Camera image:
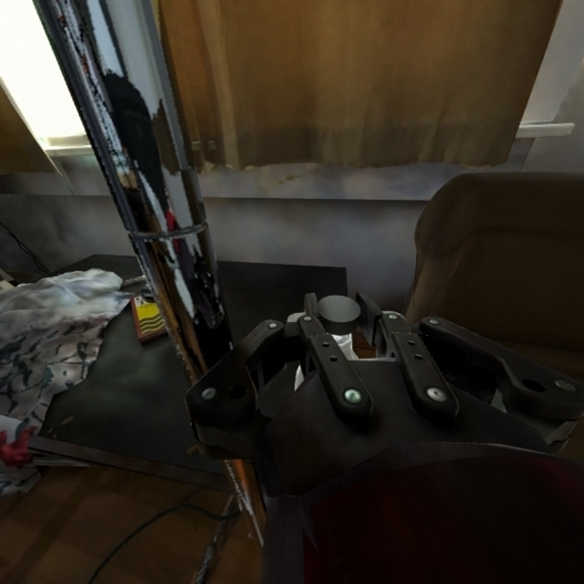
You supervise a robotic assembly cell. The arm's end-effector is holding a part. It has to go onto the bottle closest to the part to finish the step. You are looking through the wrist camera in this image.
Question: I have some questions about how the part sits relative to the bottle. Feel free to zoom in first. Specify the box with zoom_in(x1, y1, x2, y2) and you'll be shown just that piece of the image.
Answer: zoom_in(310, 270, 410, 370)
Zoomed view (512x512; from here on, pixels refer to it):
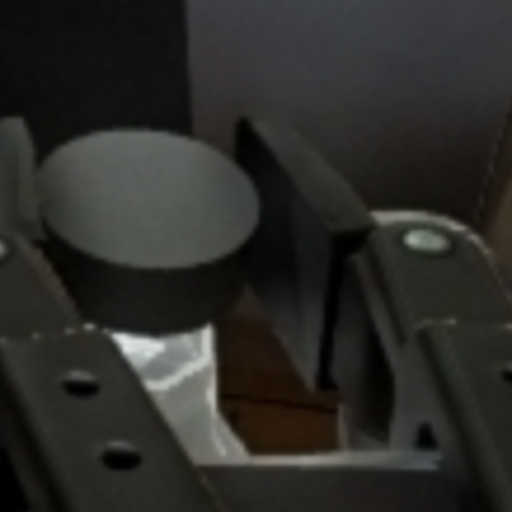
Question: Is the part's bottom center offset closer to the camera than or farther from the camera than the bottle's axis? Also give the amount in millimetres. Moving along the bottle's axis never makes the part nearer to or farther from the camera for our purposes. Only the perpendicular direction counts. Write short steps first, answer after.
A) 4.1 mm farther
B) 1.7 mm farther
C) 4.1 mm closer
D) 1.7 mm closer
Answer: Bottom at (137, 261), bottle at (128, 327)
Gap along the axis ≈ 8.8 mm
Pushed straight on, it lands at (132, 308)
Its miss has a component of 19.2 px farther from the camera
Scale that way ≈ 4.74 px/mm
Offset = 19.2 / 4.74 = 4.1 mm
Answer: A
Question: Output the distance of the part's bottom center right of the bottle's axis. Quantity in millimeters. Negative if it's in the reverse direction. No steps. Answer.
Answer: +0.3
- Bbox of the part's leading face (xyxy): [30, 195, 245, 337]
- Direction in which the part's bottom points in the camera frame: [0.02, 0.82, 0.56]
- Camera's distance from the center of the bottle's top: 17.1 cm
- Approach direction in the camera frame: [0.03, 0.85, 0.53]
